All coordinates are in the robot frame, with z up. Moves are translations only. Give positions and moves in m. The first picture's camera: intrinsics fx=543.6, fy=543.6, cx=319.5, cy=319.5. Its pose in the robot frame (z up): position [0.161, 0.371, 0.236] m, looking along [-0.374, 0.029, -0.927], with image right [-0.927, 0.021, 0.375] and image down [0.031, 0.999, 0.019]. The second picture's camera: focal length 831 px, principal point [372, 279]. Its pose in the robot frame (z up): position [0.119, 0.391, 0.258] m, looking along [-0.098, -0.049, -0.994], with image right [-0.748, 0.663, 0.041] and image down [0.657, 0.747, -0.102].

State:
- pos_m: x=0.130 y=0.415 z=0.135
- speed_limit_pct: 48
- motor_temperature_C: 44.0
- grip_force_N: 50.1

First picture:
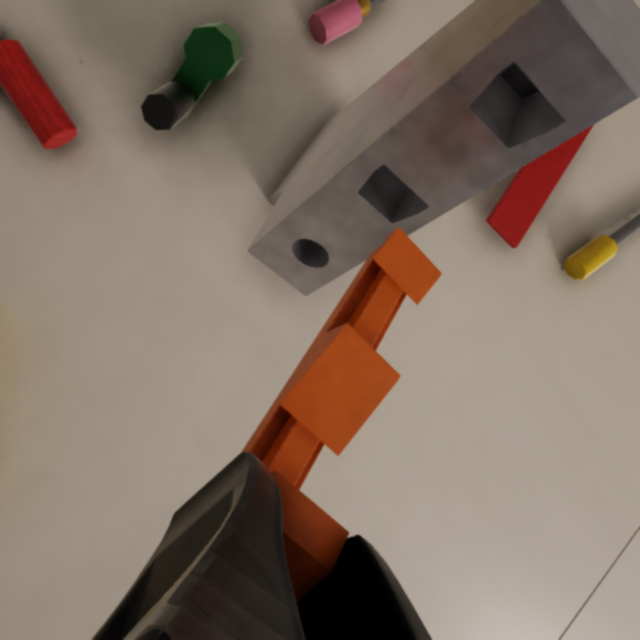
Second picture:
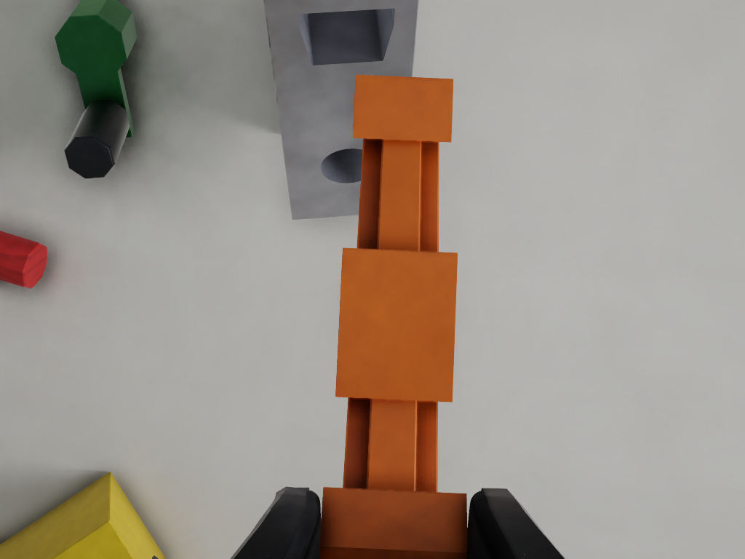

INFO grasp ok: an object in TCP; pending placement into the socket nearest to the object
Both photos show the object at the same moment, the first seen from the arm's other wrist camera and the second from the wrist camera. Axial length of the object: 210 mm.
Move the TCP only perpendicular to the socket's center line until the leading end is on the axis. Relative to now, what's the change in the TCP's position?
x=0.009 y=-0.004 z=-0.006

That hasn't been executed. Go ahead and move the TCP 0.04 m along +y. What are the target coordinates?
x=0.130 y=0.455 z=0.135
